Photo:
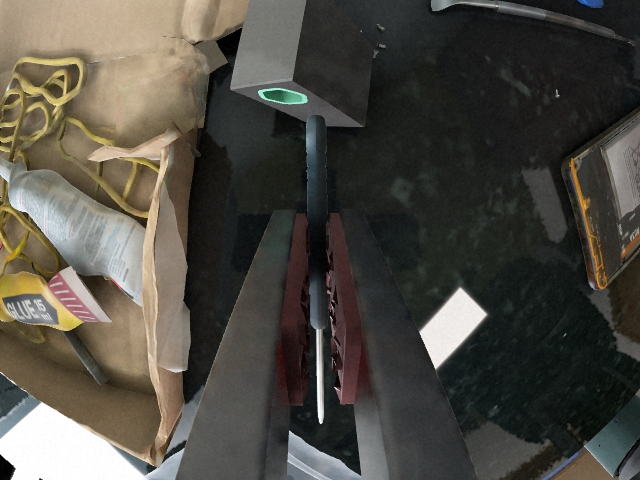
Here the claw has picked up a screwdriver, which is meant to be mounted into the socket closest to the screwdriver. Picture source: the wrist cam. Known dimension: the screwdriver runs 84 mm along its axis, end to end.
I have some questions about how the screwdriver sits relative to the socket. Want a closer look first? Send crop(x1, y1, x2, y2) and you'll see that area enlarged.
crop(210, 20, 430, 240)
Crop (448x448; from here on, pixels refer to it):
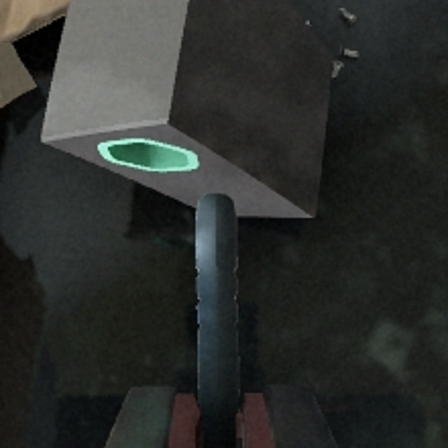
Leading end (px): (215, 196)
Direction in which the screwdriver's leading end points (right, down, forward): [-0.01, -0.99, -0.12]
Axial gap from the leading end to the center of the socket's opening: 5.2 mm
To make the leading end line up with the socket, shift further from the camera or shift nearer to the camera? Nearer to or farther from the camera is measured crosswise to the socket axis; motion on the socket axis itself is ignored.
Further
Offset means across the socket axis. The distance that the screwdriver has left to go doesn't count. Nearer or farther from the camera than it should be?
nearer
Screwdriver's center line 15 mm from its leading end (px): (217, 321)
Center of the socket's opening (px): (148, 156)
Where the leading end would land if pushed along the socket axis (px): (221, 155)
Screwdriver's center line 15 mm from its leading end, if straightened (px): (199, 320)
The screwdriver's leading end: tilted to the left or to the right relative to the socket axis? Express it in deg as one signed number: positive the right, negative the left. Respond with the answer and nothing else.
-8
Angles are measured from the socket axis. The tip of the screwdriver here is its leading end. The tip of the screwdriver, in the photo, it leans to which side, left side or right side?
left
